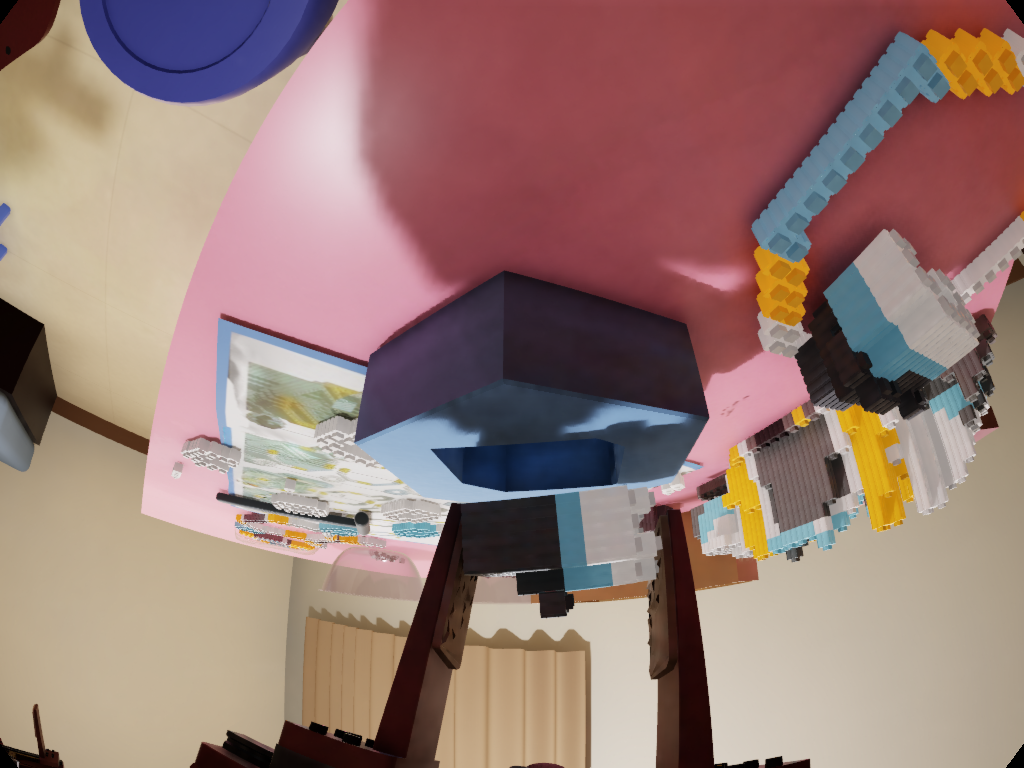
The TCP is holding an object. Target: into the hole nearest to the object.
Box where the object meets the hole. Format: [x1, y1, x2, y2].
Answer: [310, 278, 800, 768]
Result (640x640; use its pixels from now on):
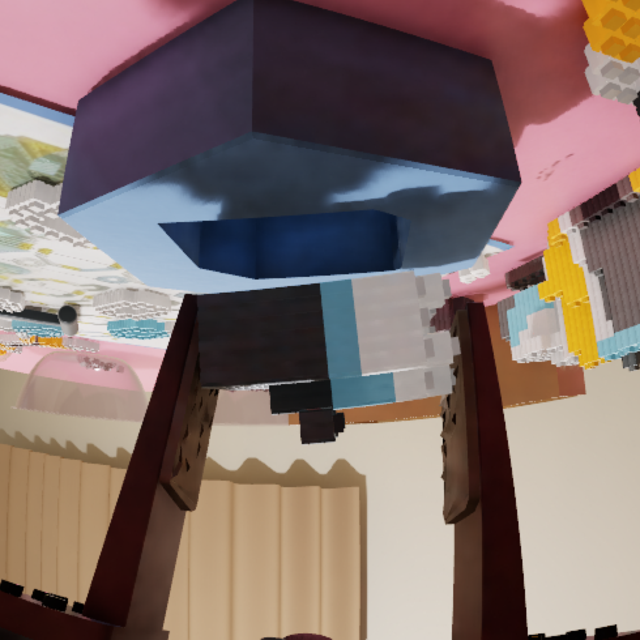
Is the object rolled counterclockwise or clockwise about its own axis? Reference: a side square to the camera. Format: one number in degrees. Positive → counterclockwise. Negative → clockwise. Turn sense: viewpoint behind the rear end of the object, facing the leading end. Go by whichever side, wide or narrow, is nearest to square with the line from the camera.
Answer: 2.0
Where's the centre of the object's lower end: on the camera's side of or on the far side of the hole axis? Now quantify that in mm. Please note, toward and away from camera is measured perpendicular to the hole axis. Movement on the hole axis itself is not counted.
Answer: 2.1 mm to the far side
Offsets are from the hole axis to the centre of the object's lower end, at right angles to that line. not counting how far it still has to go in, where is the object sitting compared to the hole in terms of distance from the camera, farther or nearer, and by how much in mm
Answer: farther, 2.1 mm
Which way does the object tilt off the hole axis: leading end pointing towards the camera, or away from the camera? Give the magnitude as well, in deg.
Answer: 3.2° towards
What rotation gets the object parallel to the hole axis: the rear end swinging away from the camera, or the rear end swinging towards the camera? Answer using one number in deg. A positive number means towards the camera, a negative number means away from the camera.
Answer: 3.2
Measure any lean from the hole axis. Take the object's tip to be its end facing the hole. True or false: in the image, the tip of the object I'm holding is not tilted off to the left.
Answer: False
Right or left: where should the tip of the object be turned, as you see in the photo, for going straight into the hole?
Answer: right
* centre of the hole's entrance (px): [295, 251]
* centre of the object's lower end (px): [330, 299]
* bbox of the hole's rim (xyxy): [157, 210, 409, 279]
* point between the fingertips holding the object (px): [332, 334]
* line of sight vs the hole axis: 71.6°
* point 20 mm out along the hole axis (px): [297, 343]
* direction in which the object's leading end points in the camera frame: [-0.07, -0.89, 0.45]
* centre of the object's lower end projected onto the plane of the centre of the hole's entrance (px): [328, 253]
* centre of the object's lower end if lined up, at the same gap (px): [296, 298]
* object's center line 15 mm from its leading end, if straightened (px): [332, 369]
